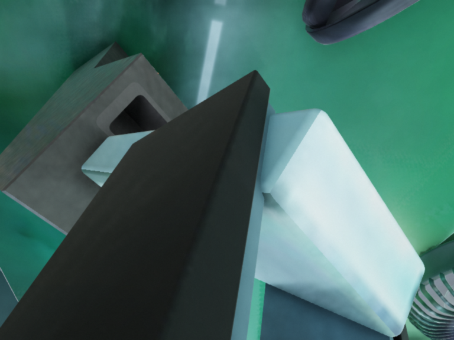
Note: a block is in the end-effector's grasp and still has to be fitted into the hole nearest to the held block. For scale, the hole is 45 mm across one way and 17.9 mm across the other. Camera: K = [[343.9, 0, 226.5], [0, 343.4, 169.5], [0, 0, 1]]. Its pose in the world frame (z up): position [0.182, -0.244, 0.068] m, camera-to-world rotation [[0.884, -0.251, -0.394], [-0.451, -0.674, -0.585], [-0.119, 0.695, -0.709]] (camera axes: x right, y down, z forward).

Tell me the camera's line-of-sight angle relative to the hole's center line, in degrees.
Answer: 28

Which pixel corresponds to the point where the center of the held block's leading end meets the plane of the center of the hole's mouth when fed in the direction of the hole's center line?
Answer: (133, 187)

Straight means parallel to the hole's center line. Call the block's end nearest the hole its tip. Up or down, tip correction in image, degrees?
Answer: Up 5°

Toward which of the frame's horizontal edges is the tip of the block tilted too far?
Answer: Toward the bottom edge

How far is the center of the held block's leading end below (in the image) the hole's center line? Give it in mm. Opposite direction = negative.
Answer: 17

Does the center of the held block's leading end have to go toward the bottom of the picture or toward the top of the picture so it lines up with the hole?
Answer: Up

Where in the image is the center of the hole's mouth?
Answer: (164, 151)

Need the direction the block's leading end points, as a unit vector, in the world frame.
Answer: [-0.83, -0.18, -0.52]

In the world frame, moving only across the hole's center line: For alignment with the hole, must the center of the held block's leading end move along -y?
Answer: No

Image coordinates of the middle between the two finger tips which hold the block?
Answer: (269, 206)

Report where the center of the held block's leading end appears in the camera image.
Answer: (140, 190)

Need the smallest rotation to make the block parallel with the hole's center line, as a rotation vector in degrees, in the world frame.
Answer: [3, -3, -4]

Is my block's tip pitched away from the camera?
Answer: Yes.

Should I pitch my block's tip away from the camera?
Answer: No.

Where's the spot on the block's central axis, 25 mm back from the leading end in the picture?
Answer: (172, 197)

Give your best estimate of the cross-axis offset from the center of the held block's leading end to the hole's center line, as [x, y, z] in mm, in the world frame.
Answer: [10.5, 1.2, -15.1]

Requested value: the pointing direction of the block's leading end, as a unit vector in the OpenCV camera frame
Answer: [-0.59, -0.04, 0.80]

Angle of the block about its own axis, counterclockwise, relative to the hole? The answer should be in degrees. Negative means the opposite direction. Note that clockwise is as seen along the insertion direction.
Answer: 0

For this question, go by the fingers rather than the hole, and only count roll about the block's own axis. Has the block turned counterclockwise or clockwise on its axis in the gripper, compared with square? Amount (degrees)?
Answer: 0°

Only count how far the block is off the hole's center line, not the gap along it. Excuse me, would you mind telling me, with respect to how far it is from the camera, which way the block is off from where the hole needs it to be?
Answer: Too near the camera
